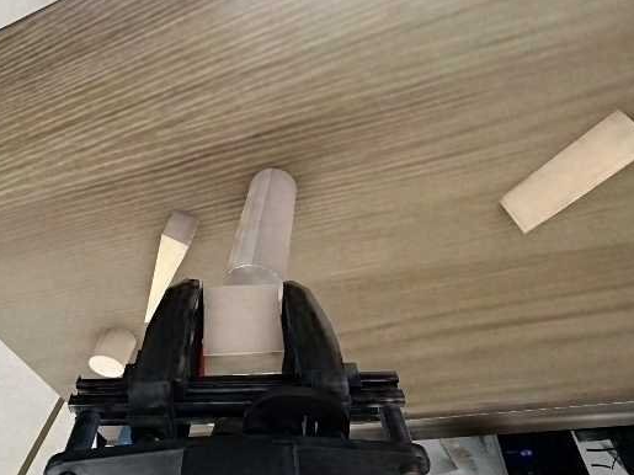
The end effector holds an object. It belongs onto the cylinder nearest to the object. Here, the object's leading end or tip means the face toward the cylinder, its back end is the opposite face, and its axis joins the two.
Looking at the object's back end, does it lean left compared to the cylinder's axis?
no
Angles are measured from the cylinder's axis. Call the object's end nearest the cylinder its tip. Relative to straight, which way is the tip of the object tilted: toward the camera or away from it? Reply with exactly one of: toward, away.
toward
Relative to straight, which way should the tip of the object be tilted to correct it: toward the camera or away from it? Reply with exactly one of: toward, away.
away
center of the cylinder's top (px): [253, 288]
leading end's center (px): [239, 326]
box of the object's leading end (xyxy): [203, 283, 277, 362]
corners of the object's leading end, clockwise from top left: [203, 285], [277, 283], [267, 359], [207, 362]
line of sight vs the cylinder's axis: 46°
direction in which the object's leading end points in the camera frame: [-0.08, -0.67, 0.73]
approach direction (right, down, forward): [0.14, -0.55, 0.83]
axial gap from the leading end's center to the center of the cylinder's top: 23.3 mm
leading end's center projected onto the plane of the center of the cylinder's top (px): [247, 288]
